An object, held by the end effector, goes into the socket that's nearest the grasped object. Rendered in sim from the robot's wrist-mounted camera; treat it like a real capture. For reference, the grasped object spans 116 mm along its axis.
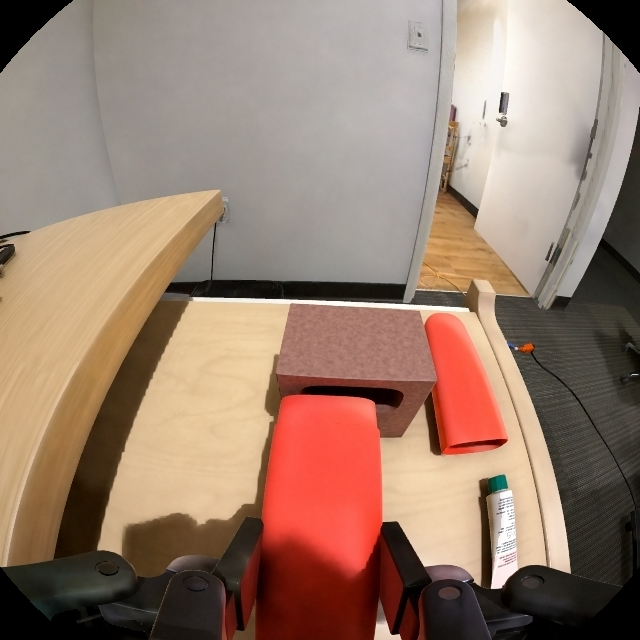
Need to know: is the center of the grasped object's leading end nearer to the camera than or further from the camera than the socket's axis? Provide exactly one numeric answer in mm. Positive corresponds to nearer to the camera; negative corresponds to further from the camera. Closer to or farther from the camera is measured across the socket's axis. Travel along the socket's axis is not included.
0
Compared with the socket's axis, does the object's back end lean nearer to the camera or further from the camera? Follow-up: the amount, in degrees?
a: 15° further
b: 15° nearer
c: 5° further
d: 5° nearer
d
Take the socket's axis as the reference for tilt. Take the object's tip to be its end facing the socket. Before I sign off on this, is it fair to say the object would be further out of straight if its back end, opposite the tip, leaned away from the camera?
No
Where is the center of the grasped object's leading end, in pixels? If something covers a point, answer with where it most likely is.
(327, 407)
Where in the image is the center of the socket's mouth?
(351, 400)
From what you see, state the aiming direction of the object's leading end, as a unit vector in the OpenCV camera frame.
[0.06, -0.62, 0.78]
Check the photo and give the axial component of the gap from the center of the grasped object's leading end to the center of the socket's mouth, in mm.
4
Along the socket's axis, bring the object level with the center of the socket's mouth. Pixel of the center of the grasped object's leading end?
(328, 399)
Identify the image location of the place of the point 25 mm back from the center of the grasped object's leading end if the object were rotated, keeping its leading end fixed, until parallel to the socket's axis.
(324, 461)
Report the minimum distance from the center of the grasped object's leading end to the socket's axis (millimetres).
10
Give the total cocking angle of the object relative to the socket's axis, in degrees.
5
